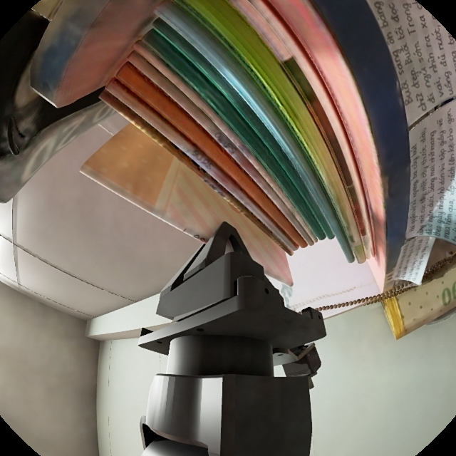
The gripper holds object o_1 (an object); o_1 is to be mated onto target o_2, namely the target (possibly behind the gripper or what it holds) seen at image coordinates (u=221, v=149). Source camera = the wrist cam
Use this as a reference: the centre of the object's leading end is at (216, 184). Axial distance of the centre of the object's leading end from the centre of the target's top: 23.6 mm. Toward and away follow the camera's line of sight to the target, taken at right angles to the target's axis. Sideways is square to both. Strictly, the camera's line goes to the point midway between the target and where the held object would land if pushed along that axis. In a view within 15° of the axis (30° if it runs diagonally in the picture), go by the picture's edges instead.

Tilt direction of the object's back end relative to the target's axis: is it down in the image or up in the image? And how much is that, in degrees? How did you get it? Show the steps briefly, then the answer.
Leading end at (216, 184)
10 mm back along its center line: (210, 191)
If it were straight, that would be at (209, 190)
The difference has a component of 1.4 px down in the image
At about 0.95 px/mm, that's 1.4 / 0.95 = 1.5 mm
Its back end leans asin(1.5 / 10) = 9° that way, so its leading end points up in the image
Final answer: down, 9 deg
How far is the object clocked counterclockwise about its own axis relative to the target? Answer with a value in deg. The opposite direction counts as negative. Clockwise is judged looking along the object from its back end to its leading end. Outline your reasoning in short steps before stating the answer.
Across its leading end, its midline runs from (127, 124) to (279, 231)
Matched to the target, that would run from (123, 128) to (277, 226)
So it's rolled about 5° counterclockwise
Final answer: +5
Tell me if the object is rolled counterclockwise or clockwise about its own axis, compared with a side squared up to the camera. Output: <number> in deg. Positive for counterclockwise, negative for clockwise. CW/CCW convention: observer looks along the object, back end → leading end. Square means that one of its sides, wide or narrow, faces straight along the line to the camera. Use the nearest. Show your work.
Across its leading end, its midline runs from (127, 124) to (279, 231)
Square to the camera, that would run from (147, 117) to (282, 254)
So it's rolled about 22° clockwise
Final answer: -22
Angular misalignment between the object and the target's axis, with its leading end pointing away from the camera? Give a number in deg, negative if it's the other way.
-1
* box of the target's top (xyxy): [97, 66, 288, 256]
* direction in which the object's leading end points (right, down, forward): [0.67, -0.54, -0.50]
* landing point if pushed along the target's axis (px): (234, 172)
